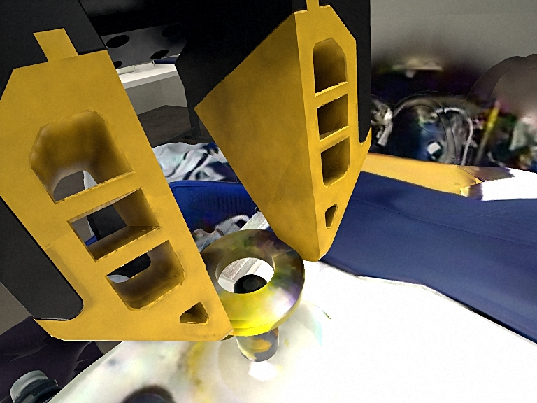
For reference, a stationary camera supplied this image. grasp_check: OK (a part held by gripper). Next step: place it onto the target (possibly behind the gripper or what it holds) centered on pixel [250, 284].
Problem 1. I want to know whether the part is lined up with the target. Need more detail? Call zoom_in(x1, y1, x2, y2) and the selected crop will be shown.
zoom_in(160, 170, 360, 370)
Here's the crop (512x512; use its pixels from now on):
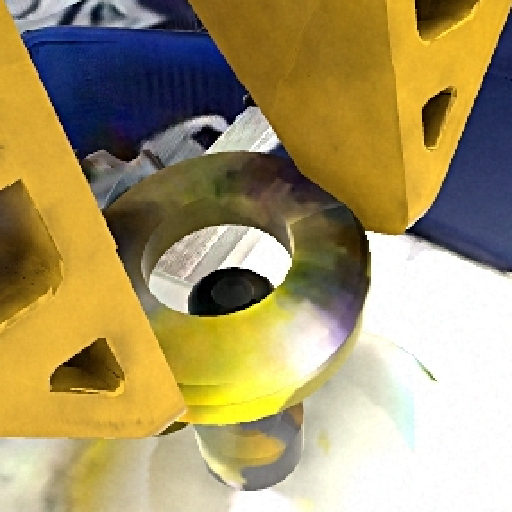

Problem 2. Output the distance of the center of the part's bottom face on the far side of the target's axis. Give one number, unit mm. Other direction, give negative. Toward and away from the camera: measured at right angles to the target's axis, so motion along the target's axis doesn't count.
-3.3

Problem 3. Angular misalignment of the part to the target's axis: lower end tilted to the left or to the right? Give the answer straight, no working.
right

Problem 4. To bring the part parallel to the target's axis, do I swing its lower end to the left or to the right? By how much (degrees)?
left, 3°

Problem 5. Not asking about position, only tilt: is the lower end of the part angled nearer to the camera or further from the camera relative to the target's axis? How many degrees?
further, 5°

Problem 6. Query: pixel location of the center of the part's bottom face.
(226, 280)

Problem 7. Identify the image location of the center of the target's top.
(232, 292)

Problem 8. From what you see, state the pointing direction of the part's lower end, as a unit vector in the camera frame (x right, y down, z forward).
[0.08, 0.80, 0.59]

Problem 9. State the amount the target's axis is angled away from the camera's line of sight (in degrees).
44°

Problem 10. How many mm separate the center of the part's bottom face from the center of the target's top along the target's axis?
5.4 mm

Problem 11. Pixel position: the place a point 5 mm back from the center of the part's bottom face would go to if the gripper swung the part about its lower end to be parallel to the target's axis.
(222, 249)

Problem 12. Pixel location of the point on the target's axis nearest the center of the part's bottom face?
(229, 261)

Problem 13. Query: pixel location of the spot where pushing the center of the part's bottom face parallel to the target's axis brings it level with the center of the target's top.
(229, 312)
